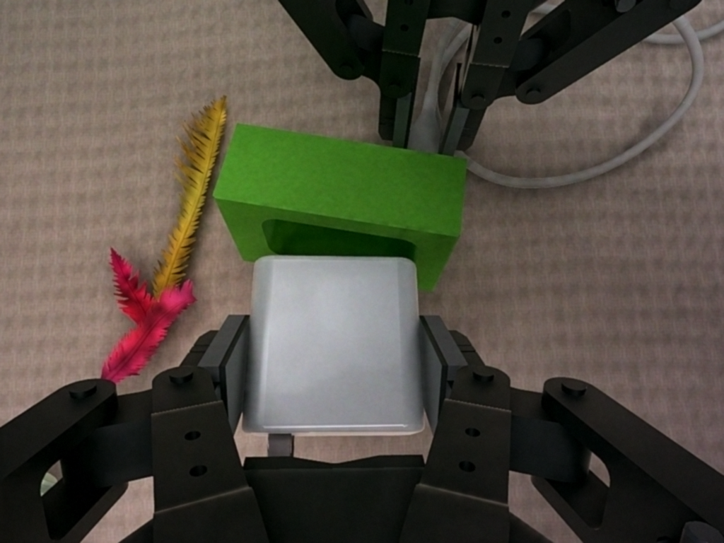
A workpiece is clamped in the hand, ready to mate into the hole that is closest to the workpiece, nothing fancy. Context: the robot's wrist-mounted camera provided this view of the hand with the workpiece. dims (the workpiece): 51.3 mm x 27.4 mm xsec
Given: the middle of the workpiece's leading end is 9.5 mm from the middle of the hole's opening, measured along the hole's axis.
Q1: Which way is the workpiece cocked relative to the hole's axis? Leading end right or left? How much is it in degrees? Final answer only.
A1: 10.0° left
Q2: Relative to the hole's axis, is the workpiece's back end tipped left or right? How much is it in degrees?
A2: 10.0° right
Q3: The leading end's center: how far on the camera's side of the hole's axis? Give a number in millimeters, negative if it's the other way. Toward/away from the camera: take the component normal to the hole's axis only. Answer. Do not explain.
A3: 3.4
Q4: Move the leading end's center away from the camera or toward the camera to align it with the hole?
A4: Away
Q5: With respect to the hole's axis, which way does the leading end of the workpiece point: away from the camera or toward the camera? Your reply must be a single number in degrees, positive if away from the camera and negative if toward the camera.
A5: -1.1
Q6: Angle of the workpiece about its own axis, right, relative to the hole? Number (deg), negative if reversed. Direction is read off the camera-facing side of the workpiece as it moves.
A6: 1.5
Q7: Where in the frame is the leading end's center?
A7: (335, 270)
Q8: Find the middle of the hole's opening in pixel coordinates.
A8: (340, 249)
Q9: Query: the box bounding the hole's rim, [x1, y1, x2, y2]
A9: [258, 216, 422, 277]
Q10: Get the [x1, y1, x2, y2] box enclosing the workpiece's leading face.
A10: [251, 252, 418, 284]
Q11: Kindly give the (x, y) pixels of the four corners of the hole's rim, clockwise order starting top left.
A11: (258, 216), (422, 242), (410, 277), (270, 254)
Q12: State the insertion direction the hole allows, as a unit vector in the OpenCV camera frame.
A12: [0.16, -0.90, 0.40]
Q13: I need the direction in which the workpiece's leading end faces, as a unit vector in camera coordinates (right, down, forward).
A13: [-0.01, -0.93, 0.36]
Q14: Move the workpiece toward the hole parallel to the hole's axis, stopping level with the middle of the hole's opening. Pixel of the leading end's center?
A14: (340, 245)
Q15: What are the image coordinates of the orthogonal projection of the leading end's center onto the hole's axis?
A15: (335, 274)
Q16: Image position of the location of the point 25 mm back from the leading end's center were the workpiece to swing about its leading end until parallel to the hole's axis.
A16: (321, 342)
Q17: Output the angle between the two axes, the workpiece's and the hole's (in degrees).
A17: 10.1
